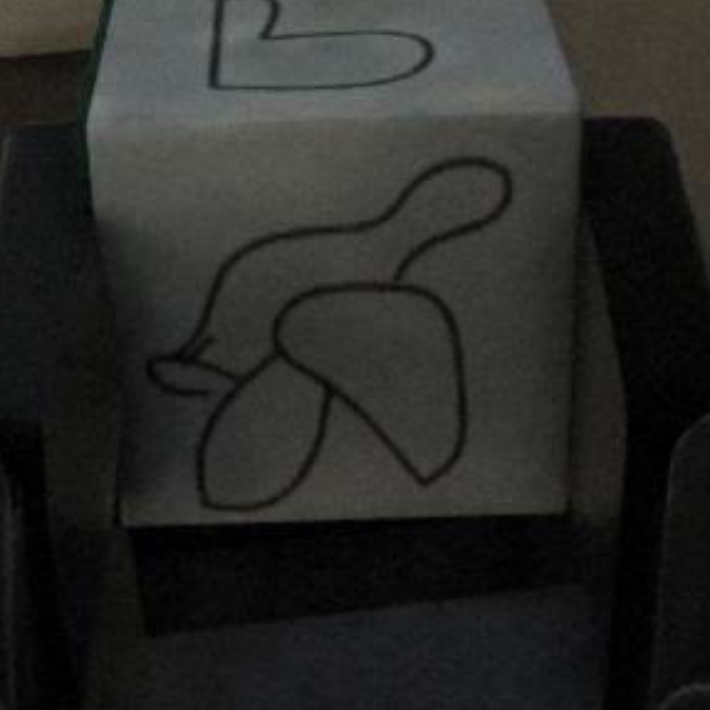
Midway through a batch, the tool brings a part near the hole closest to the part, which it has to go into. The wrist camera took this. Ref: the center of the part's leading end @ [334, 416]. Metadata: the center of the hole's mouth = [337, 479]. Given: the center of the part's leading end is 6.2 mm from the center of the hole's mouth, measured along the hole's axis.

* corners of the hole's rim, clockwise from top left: [108, 391], [503, 347], [600, 581], [139, 638]
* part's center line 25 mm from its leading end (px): [323, 100]
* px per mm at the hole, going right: 13.2
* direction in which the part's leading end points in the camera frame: [0.04, 0.87, 0.49]
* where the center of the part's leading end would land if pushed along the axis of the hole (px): [336, 482]
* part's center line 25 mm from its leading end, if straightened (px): [326, 115]

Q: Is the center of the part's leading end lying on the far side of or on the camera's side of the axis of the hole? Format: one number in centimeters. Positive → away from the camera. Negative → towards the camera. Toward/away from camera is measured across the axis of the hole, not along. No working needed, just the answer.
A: -0.04

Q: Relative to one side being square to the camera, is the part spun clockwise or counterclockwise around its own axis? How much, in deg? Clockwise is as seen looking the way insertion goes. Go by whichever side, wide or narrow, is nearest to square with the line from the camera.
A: clockwise, 1°

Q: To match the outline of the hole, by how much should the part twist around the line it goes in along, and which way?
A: Anticlockwise, 9°.

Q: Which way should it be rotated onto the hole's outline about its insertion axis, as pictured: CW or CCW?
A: CCW

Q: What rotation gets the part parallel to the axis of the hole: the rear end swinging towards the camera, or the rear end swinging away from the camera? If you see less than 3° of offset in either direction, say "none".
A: towards
